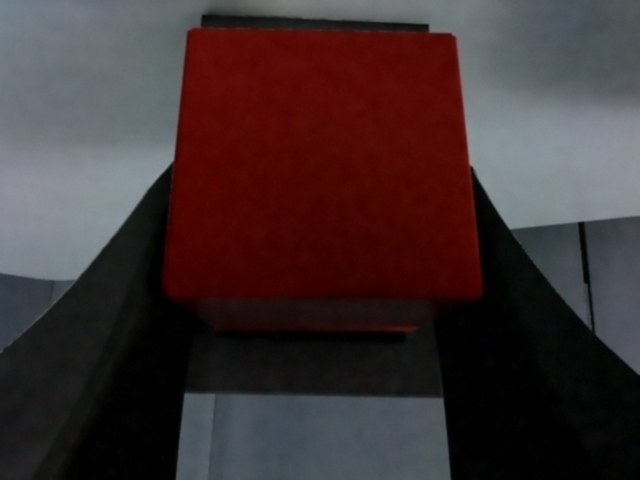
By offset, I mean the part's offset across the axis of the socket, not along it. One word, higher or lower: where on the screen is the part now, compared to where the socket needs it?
higher
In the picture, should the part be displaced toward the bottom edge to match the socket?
Yes
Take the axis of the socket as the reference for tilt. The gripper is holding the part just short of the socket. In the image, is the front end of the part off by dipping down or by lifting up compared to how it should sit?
down
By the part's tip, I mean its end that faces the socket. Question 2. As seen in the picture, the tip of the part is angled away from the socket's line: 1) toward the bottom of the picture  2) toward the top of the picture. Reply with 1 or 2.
1
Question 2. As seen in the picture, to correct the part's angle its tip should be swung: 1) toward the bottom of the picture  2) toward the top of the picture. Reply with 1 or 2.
2
